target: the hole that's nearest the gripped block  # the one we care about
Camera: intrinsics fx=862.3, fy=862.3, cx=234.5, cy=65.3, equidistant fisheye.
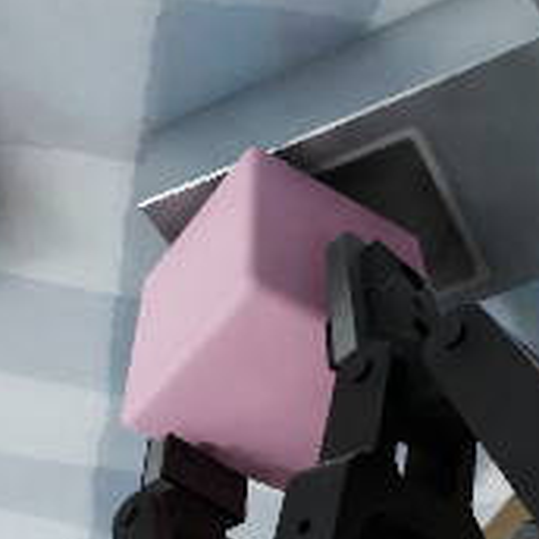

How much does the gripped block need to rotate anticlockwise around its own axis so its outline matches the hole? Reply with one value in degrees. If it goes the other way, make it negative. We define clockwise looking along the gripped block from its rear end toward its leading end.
-28.4
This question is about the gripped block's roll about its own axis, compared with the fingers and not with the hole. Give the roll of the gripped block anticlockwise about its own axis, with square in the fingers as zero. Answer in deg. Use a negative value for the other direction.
10.4
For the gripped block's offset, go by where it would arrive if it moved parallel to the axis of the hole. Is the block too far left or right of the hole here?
left
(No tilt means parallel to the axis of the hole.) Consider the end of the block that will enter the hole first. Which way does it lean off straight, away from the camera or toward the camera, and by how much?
Away from the camera, 5.8°
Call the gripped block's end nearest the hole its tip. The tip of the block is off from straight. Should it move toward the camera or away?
toward
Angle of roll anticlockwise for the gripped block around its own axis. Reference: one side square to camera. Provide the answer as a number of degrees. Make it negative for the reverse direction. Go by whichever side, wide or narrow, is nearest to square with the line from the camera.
-35.9
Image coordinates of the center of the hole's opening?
[353, 248]
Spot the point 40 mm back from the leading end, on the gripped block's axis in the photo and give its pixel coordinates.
[282, 377]
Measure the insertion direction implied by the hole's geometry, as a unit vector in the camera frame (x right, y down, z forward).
[0.03, -0.51, 0.86]
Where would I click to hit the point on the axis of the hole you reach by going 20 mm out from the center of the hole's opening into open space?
[360, 307]
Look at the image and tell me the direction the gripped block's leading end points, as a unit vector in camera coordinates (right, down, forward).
[0.03, -0.42, 0.90]
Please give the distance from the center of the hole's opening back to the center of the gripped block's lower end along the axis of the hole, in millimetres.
4 mm
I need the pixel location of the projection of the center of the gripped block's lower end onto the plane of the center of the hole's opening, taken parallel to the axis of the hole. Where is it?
[279, 249]
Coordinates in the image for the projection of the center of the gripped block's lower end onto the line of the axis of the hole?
[354, 258]
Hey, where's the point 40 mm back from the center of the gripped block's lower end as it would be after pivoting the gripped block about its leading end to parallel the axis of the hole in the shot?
[282, 390]
